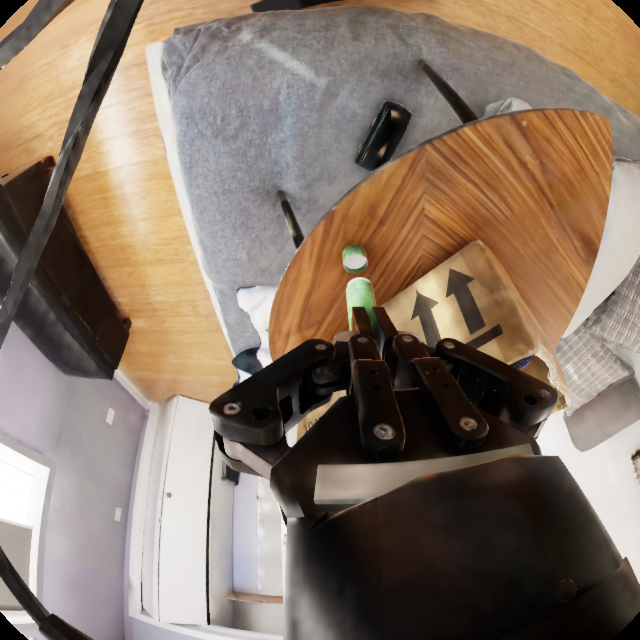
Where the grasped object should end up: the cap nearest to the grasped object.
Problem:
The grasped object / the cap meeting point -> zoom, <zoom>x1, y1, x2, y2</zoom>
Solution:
<zoom>310, 220, 410, 320</zoom>
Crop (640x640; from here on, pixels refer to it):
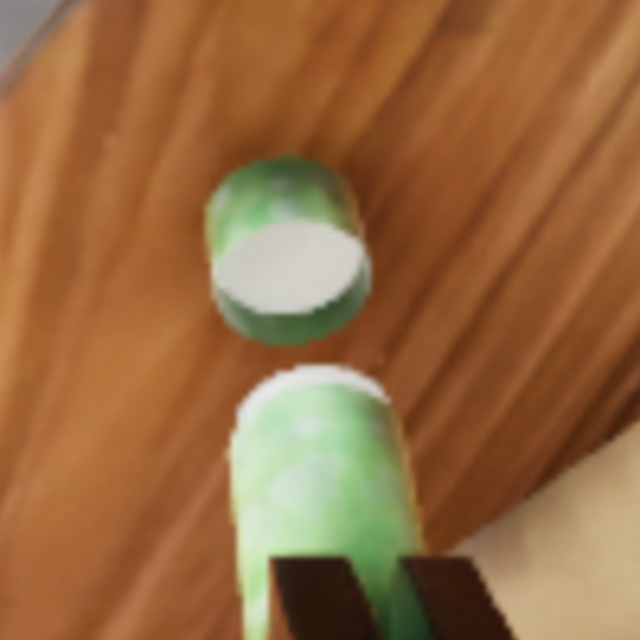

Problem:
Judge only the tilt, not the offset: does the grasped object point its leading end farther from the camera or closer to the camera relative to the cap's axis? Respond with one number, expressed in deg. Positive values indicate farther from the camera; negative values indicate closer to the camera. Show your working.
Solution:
Leading end at (312, 416)
10 mm back along its center line: (323, 485)
If it were straight, that would be at (324, 484)
The difference has a component of 1.2 px farther from the camera
At about 7.0 px/mm, that's 1.2 / 7.0 = 0.2 mm
Its tail end leans asin(0.2 / 10) = 1° that way, so its leading end points closer to the camera
Answer: -1

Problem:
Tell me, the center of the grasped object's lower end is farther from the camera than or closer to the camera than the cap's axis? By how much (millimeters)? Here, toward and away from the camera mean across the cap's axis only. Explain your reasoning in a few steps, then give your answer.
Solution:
Leading end at (312, 416), cap at (289, 259)
Gap along the axis ≈ 28.9 mm
Pushed straight on, it lands at (282, 247)
Its miss has a component of 13.0 px closer to the camera
Scale that way ≈ 6.77 px/mm
Offset = 13.0 / 6.77 = 1.9 mm
Answer: closer, 1.9 mm

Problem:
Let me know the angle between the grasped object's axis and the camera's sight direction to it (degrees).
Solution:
44°

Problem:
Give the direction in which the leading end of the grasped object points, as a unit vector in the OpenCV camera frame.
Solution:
[-0.02, -0.77, 0.64]

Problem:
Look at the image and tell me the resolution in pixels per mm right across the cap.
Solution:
8.6

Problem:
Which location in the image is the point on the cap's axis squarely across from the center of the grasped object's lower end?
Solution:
(320, 429)
